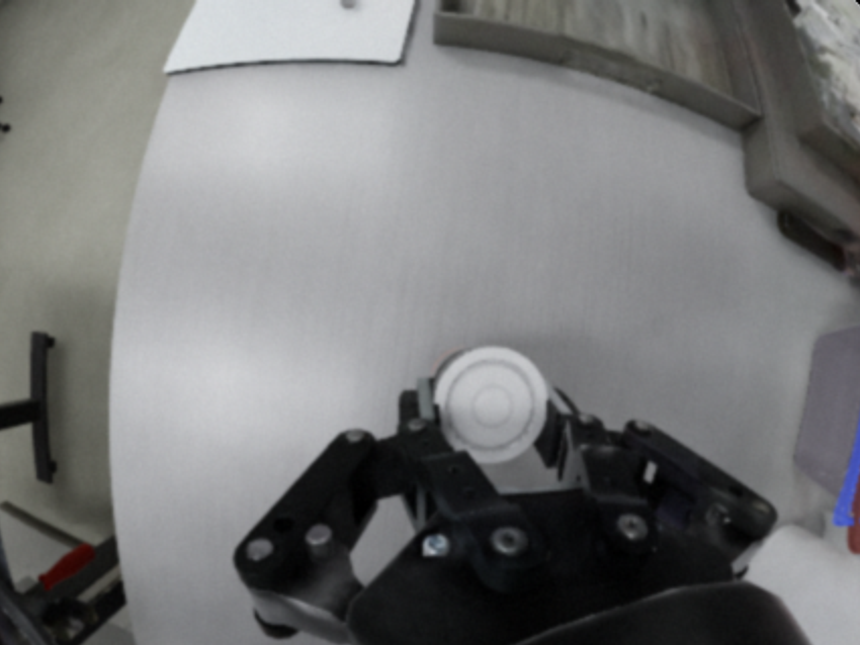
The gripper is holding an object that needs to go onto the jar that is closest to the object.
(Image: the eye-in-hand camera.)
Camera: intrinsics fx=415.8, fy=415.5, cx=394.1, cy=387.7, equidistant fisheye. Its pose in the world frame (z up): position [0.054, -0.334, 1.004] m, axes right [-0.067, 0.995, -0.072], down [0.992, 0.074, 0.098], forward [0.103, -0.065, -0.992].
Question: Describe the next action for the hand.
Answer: Tilt the object's rear end 3 degrees left and 2 degrees toward the top of the picture, pivoting on its leading end. Then push it straight on.
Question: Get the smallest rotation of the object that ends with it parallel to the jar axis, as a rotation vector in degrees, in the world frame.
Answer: [3, -2, 0]
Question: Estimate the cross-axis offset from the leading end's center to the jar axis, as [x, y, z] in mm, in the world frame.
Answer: [0.2, -0.2, 0.0]
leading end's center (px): (485, 400)
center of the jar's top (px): (481, 397)
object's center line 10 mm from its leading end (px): (490, 405)
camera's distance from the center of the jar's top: 16.5 cm
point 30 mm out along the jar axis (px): (493, 408)
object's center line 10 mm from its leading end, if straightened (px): (489, 404)
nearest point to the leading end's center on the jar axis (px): (484, 400)
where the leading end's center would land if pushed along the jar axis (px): (481, 397)
